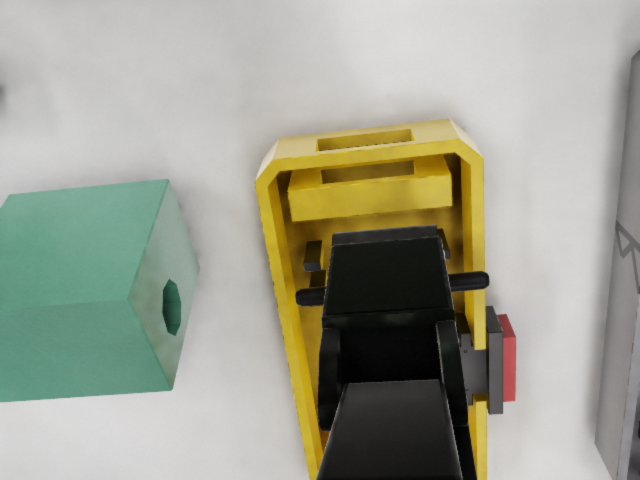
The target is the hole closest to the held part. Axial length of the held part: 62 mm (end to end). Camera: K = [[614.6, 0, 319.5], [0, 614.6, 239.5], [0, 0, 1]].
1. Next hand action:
Move the held part 2.4 mm nearer to the camera. Then slide it straight in.
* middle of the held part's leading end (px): (296, 298)
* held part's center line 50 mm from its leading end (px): (450, 283)
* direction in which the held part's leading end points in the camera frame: [-0.99, 0.11, 0.09]
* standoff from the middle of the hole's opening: 40.9 mm
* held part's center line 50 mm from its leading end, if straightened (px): (450, 285)
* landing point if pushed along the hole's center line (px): (174, 308)
